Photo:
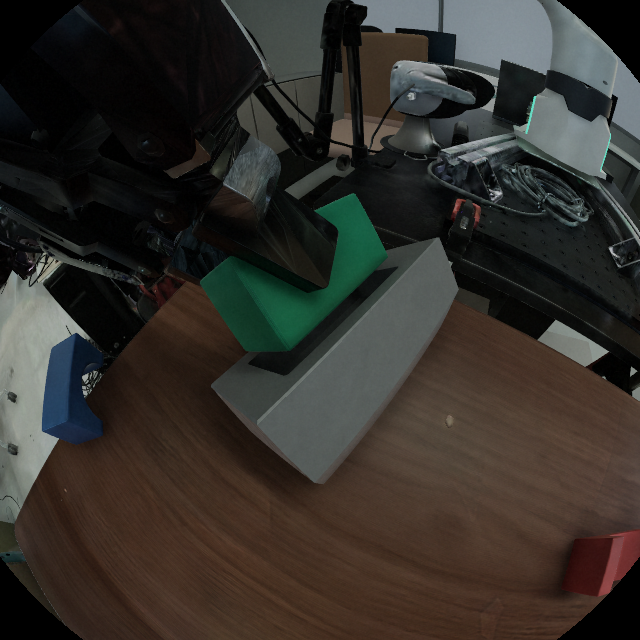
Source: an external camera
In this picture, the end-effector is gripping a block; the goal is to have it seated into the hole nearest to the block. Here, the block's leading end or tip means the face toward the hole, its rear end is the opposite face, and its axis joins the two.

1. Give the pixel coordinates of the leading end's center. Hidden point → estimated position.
(322, 300)
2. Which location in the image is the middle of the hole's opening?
(326, 313)
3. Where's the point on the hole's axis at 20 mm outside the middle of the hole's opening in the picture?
(297, 264)
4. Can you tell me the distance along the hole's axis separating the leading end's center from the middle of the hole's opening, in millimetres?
4.2 mm
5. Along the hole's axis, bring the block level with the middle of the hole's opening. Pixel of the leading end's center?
(328, 310)
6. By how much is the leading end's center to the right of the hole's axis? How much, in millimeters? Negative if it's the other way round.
1.2
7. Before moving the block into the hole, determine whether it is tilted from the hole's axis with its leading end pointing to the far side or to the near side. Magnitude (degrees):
Near side, 1°
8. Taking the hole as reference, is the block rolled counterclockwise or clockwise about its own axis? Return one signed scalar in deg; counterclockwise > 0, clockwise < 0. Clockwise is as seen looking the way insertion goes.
6
